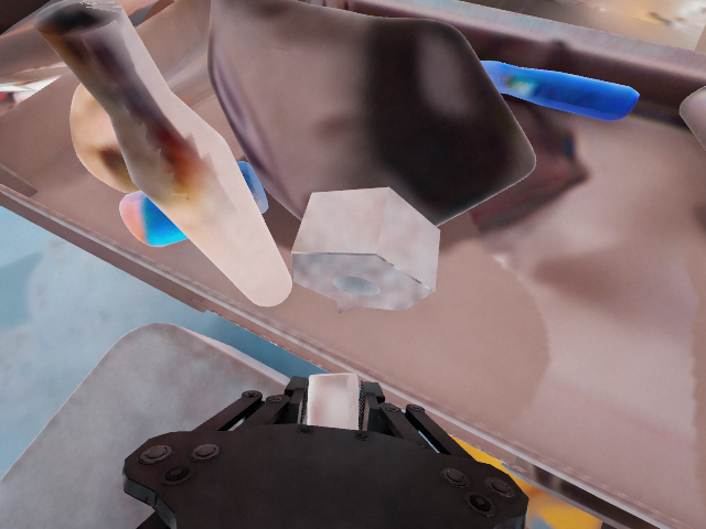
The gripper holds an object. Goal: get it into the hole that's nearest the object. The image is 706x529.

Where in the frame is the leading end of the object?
[332, 374]

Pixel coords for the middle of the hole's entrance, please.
[356, 286]

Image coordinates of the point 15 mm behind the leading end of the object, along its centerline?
[333, 408]

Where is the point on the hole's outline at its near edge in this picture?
[358, 277]

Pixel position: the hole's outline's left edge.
[332, 281]

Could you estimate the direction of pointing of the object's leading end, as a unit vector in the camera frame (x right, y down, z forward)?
[-0.03, -0.94, 0.33]

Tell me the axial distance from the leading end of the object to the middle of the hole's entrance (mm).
41.9 mm

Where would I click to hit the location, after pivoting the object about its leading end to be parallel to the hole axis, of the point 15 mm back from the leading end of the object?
[325, 408]

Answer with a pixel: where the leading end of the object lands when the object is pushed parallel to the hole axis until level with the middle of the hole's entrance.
[351, 294]

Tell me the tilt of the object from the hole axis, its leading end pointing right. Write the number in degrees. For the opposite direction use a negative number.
-14

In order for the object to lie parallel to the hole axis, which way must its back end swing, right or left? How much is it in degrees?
Left, 14°

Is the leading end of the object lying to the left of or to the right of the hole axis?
Left

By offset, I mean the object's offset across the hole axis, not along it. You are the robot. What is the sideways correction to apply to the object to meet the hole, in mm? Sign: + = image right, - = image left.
+1.6 mm

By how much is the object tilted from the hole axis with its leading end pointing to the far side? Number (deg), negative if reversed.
-5

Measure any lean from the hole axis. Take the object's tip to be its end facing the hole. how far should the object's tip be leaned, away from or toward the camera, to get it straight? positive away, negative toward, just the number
+5°

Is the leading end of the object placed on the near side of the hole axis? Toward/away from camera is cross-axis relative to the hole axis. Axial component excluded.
No

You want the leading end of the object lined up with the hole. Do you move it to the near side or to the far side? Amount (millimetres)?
Near side, 14.4 mm

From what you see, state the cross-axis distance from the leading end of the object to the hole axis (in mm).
14.5 mm
